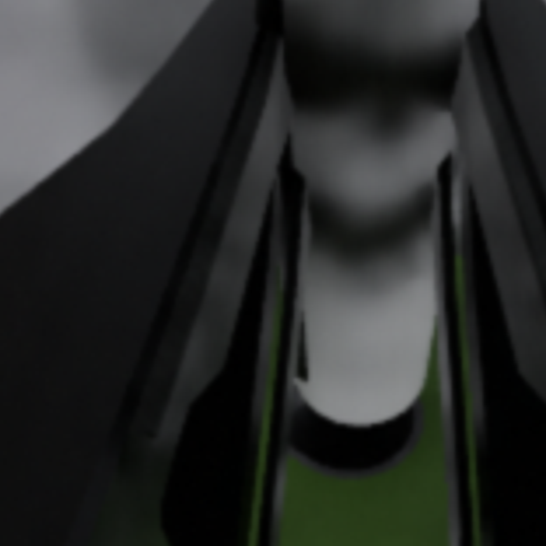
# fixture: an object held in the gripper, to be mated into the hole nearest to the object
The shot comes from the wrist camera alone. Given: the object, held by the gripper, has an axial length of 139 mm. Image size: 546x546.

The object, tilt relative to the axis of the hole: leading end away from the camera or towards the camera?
Away
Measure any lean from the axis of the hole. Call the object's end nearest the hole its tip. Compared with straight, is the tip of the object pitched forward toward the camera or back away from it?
The tip is pitched back away from the camera.
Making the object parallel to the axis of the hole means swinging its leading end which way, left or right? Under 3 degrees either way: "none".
none
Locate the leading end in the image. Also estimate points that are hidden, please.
(360, 371)
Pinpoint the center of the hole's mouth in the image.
(348, 418)
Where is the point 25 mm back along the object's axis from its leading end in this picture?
(362, 294)
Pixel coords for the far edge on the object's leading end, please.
(360, 316)
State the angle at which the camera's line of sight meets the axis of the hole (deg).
27
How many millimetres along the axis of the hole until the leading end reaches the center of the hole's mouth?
14.0 mm
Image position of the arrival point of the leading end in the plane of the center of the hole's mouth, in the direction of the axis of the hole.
(359, 417)
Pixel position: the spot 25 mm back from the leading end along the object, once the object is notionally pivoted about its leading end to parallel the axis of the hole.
(361, 268)
